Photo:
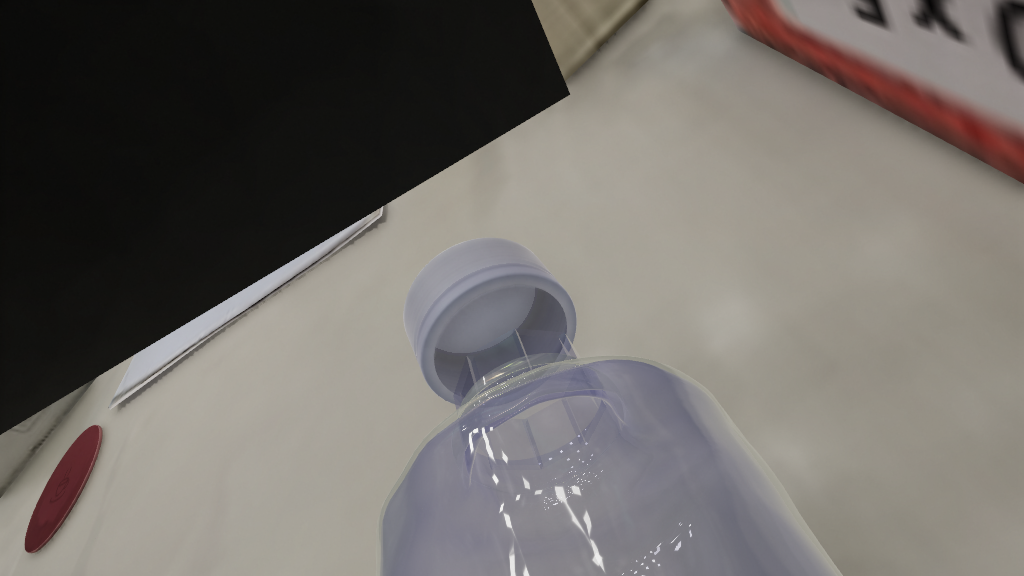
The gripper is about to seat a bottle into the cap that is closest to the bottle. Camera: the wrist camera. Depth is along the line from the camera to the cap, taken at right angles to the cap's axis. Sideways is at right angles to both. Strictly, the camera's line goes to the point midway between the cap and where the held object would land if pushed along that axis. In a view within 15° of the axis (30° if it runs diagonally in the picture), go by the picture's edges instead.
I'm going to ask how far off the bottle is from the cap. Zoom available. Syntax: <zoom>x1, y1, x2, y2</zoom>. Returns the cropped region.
<zoom>370, 206, 740, 576</zoom>
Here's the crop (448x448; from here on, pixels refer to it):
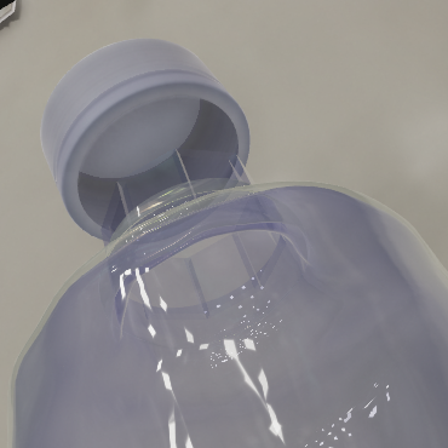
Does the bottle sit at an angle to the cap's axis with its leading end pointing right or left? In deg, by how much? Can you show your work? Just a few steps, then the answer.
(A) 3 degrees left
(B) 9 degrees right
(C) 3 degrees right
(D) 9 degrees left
Leading end at [181, 209]
20 mm back along its center line: [219, 314]
If it were straight, that would be at [239, 305]
The difference has a component of 22.6 px left
At about 7.55 px/mm, that's 22.6 / 7.55 = 3.0 mm
Its back end leans asin(3.0 / 20) = 9° that way, so its leading end points right
=> B
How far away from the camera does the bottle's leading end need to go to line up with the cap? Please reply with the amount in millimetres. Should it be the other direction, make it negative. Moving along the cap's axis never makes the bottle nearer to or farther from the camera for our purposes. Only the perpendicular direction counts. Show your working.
Leading end at [181, 209], cap at [160, 168]
Gap along the axis ≈ 2.9 mm
Pushed straight in, it lands at [174, 197]
Its miss has a component of 32.0 px away from the camera
Scale that way ≈ 4.55 px/mm
Offset = 32.0 / 4.55 = 7.0 mm
=> -7.0
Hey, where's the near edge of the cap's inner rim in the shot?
[125, 111]
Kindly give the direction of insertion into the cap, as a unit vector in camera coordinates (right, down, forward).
[-0.38, -0.52, 0.77]
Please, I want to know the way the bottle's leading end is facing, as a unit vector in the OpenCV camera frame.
[-0.24, -0.58, 0.78]
